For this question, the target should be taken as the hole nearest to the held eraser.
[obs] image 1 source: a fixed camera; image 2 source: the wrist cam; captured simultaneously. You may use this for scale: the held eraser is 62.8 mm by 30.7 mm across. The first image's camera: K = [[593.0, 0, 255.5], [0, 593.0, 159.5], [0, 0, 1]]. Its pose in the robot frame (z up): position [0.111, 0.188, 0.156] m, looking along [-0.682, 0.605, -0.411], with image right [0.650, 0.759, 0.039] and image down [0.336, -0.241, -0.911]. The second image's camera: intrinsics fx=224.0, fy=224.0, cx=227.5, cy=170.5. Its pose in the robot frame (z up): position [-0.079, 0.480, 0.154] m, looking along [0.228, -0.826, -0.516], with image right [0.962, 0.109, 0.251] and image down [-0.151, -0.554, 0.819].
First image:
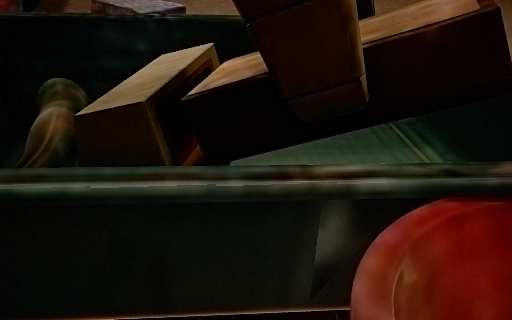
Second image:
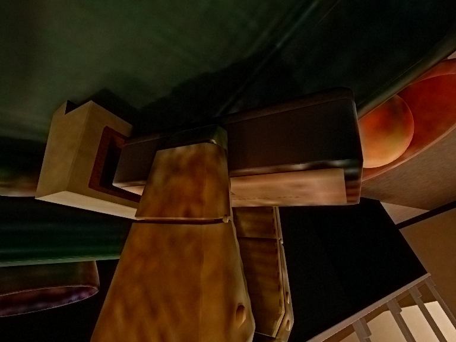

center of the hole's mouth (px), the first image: (199, 120)
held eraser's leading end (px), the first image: (215, 110)
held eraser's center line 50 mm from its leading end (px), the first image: (318, 81)
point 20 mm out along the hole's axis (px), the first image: (240, 112)
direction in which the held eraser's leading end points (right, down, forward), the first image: [-0.91, 0.22, 0.36]
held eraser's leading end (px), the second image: (154, 178)
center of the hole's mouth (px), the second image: (148, 176)
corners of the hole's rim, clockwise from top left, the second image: (111, 133), (181, 170), (177, 210), (98, 186)
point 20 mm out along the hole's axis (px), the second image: (169, 171)
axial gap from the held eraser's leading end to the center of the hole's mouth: 8.1 mm
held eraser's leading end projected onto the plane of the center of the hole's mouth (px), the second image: (146, 179)
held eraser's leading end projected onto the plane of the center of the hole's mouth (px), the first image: (198, 113)

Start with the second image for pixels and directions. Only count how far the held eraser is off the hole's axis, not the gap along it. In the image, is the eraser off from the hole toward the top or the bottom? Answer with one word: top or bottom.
bottom

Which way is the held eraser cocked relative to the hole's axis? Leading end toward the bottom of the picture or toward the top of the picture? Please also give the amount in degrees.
up, 5.0°

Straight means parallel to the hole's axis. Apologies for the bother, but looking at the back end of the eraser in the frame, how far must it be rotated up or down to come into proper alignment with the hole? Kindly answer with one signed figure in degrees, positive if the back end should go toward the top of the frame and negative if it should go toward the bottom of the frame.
+5.0°

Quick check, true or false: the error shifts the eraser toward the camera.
True

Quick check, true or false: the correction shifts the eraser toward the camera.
False

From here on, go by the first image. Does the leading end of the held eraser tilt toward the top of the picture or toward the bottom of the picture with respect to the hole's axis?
down

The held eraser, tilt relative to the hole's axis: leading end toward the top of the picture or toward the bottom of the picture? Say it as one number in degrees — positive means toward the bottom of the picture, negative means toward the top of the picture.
3.7
